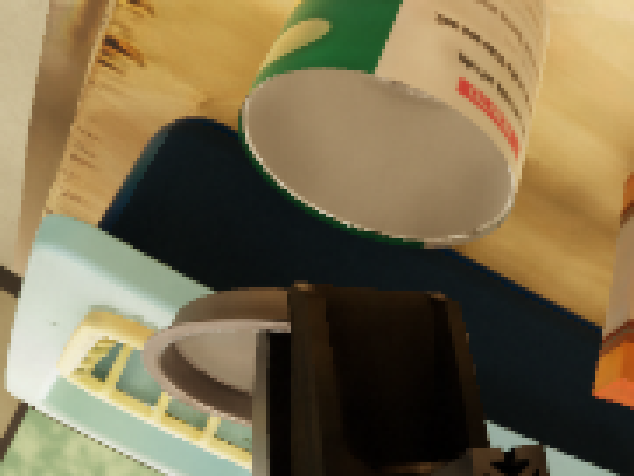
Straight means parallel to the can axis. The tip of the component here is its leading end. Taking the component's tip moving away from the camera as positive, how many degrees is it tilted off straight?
5°
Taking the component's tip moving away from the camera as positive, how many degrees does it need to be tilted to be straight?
-5°
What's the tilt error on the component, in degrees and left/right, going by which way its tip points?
11° left
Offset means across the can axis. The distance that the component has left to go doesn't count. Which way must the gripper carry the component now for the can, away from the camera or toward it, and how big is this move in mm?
Toward the camera, 5 mm.
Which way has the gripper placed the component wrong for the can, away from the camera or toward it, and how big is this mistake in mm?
Away from the camera, 5 mm.
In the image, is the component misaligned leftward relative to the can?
No
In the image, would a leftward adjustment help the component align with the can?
Yes
